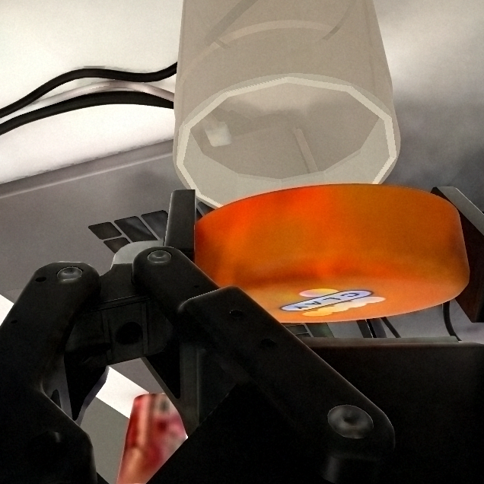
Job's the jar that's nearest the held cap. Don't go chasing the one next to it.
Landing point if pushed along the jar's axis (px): [311, 166]
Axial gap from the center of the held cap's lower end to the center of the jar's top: 24 mm
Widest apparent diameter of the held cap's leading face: 271 px
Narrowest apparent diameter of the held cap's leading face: 82 px

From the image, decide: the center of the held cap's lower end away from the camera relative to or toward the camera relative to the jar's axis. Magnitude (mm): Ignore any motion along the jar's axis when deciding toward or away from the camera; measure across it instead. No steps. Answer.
Away, 4 mm

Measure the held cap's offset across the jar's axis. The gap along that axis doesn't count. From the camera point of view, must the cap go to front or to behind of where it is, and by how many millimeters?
To front, 4 mm
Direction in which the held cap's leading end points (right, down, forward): [-0.01, -0.94, 0.35]
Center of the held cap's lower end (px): [318, 233]
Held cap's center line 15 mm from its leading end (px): [323, 287]
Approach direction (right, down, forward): [0.03, -0.82, 0.57]

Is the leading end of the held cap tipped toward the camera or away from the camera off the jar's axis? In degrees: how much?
Toward, 15°

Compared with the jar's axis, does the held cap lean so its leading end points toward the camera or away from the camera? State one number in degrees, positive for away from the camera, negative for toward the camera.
-15
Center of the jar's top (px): [283, 160]
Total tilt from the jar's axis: 15°
